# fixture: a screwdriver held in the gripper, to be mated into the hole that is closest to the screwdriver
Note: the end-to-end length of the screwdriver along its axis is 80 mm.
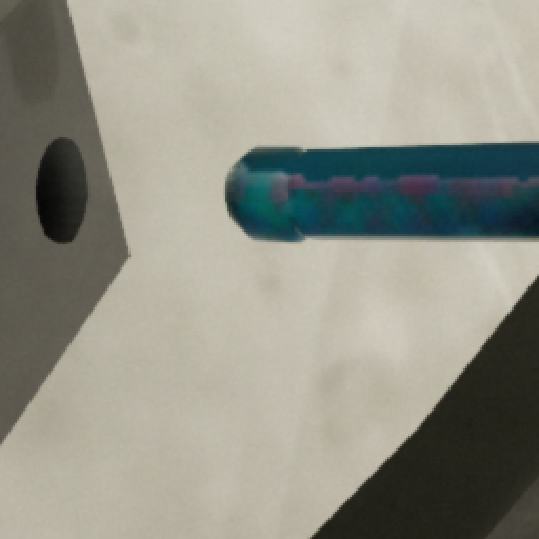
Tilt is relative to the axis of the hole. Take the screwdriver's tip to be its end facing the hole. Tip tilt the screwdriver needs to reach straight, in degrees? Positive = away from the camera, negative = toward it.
-4.0°
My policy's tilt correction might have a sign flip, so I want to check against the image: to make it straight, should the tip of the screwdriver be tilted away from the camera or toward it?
The tip should be tilted toward the camera.
